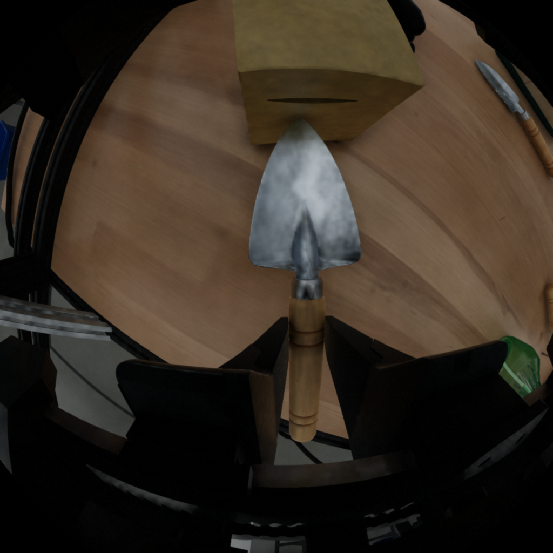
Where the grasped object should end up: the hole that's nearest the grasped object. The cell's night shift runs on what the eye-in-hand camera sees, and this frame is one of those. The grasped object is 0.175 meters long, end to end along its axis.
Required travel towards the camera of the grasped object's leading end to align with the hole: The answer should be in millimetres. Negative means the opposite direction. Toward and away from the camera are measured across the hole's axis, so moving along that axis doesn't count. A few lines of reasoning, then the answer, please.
Leading end at (299, 117), hole at (313, 100)
Gap along the axis ≈ 1.3 mm
Pushed straight in, it lands at (299, 115)
Its miss has a component of 13.2 px farther from the camera
Scale that way ≈ 0.9 px/mm
Offset = 13.2 / 0.9 = 14.7 mm
So: 14.7
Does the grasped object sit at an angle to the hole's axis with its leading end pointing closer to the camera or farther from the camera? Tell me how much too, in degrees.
7° farther
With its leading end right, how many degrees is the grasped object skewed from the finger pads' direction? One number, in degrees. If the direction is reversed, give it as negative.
0
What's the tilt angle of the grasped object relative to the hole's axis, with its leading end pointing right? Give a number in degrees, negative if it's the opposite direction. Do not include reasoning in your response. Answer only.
4
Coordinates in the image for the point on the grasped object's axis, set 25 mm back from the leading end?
(302, 163)
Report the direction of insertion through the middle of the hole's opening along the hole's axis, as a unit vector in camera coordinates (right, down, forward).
[-0.11, -0.96, -0.25]
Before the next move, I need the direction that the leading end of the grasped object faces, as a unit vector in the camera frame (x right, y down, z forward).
[-0.03, -0.99, -0.15]
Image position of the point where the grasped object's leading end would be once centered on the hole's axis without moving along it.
(313, 103)
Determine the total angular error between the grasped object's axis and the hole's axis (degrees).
8
